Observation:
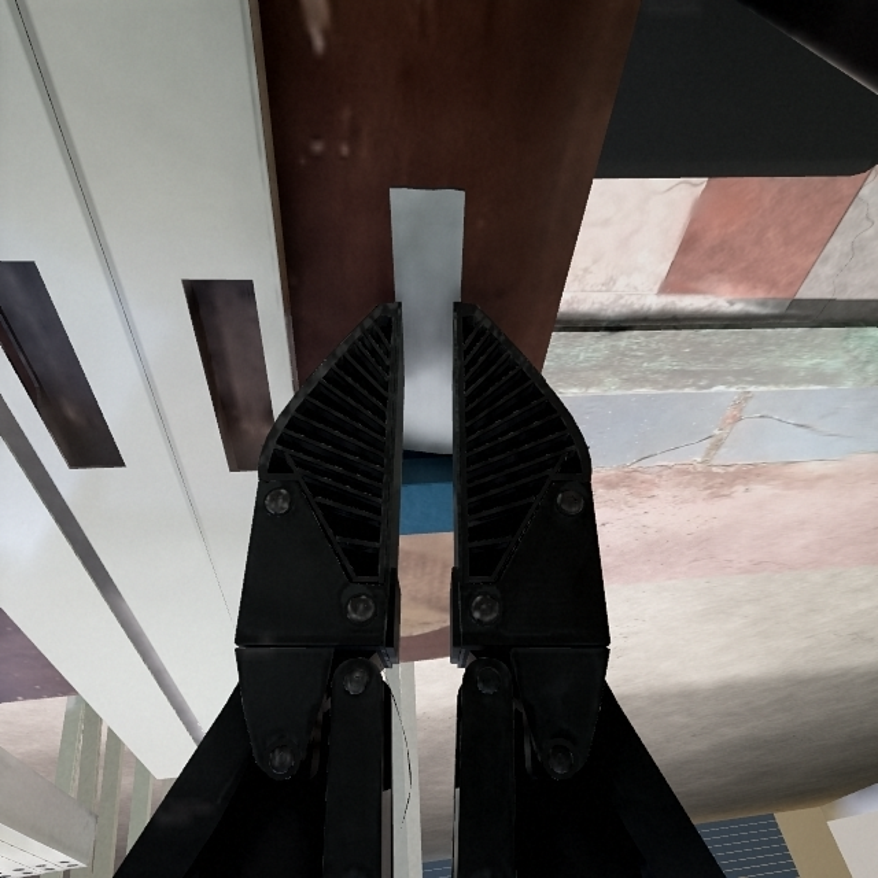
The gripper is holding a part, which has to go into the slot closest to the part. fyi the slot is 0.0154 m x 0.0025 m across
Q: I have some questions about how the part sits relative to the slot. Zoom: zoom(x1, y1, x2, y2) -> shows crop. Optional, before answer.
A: zoom(310, 290, 540, 520)
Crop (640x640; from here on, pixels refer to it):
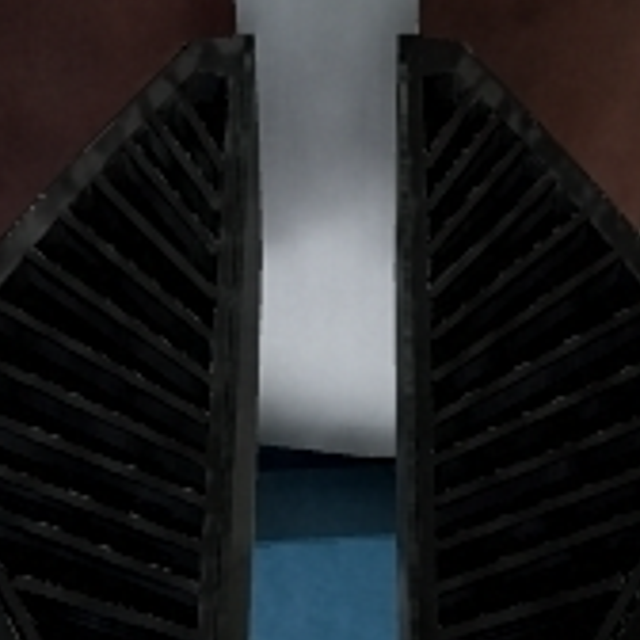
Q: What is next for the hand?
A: Swing the part's tail end 4 degrees to the right, pivoting on its leading end. Twist it 13 degrees anticlockwise, as seen from its tail end. Then push it straight in.
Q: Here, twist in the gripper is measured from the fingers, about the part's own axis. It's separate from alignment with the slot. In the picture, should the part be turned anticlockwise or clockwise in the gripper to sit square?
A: anticlockwise
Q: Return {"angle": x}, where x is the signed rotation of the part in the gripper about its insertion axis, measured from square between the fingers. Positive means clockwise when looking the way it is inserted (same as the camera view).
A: {"angle": 6}
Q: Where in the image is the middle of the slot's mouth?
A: (327, 458)
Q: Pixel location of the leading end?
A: (328, 449)
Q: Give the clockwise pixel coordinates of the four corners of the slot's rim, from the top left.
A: (249, 452), (400, 445), (404, 464), (251, 471)
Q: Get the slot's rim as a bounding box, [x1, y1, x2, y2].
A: [249, 445, 404, 471]
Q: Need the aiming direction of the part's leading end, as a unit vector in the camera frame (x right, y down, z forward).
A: [-0.01, 0.66, 0.75]
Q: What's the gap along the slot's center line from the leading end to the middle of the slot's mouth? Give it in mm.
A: 2.0 mm
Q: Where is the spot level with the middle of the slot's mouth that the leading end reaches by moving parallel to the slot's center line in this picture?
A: (327, 461)
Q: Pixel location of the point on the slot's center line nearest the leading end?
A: (328, 445)
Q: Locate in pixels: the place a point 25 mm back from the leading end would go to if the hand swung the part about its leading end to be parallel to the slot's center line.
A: (348, 265)
